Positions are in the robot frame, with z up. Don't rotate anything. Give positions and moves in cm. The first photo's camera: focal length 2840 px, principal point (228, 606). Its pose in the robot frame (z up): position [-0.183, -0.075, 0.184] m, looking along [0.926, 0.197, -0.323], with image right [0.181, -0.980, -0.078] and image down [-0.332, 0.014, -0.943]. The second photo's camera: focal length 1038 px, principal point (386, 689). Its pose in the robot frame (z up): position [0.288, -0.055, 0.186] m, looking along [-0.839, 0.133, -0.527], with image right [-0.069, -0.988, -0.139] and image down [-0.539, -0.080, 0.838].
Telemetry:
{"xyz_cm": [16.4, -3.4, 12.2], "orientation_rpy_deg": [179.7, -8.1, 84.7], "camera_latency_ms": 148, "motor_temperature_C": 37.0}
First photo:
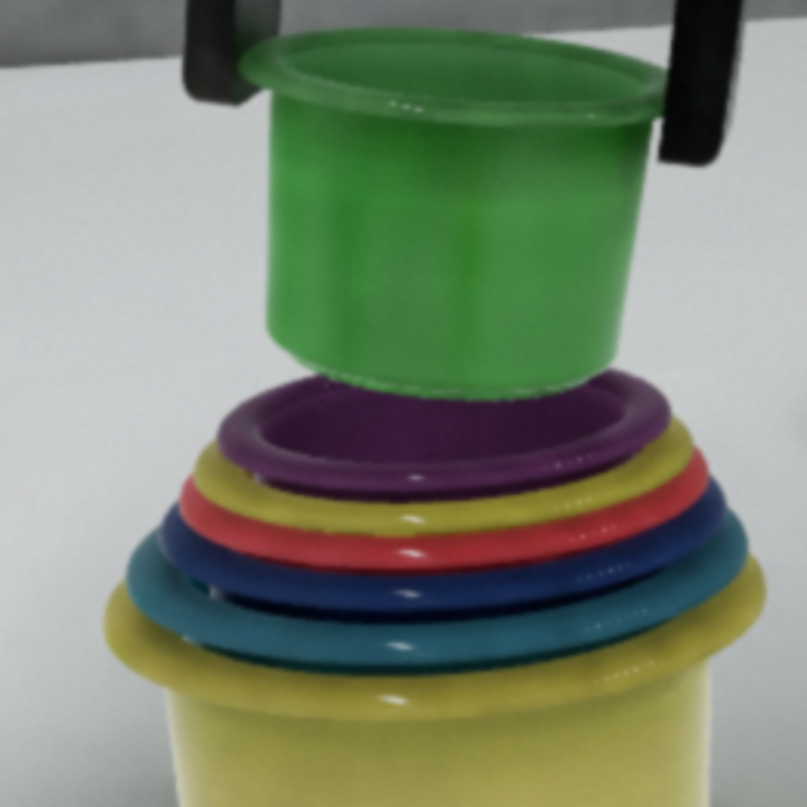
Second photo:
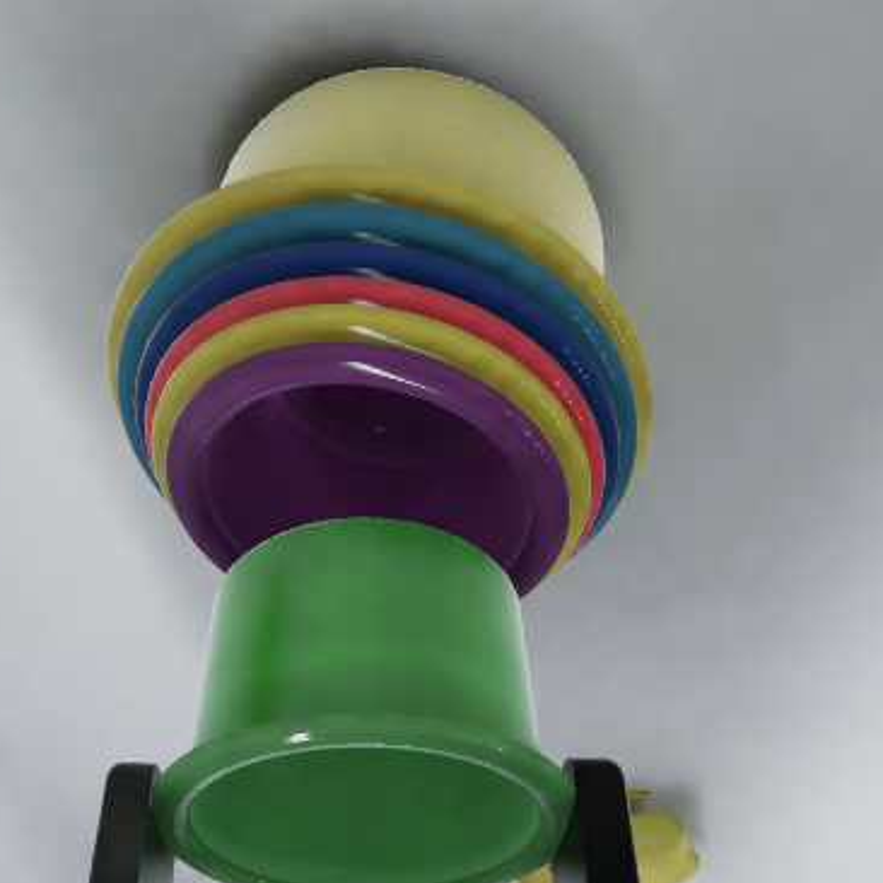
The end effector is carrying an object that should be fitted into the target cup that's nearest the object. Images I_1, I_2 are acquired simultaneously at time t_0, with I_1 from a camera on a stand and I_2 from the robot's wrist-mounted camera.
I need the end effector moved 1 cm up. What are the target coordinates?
[16.4, -3.4, 13.2]
